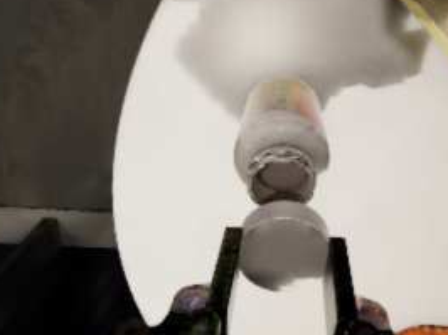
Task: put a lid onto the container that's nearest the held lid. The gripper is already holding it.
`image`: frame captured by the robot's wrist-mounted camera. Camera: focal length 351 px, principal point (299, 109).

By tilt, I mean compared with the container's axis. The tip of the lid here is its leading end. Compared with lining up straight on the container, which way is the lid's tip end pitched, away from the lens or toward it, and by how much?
Away from the lens, 5°
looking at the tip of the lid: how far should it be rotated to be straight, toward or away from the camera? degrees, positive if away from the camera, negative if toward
-5°
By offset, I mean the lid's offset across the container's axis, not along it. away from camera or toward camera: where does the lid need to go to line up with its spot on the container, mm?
toward camera, 3.6 mm
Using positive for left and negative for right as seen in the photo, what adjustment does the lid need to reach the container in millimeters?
+1.7 mm
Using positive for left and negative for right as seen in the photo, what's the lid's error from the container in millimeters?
-1.7 mm
